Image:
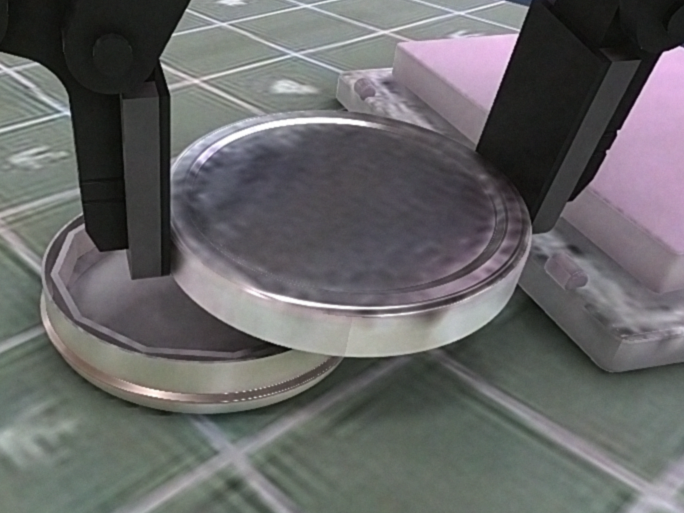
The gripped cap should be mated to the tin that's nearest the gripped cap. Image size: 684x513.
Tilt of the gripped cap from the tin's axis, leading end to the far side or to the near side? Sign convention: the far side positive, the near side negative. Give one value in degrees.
+4

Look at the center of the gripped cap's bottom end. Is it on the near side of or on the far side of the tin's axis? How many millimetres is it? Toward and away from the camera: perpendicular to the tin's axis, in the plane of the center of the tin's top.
0.3 mm to the near side
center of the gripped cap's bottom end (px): (335, 233)
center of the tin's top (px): (203, 258)
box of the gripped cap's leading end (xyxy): [159, 145, 517, 357]
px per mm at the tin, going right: 5.0
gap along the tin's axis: 7.9 mm
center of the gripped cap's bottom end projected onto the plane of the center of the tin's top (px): (329, 268)
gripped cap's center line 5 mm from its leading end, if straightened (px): (338, 210)
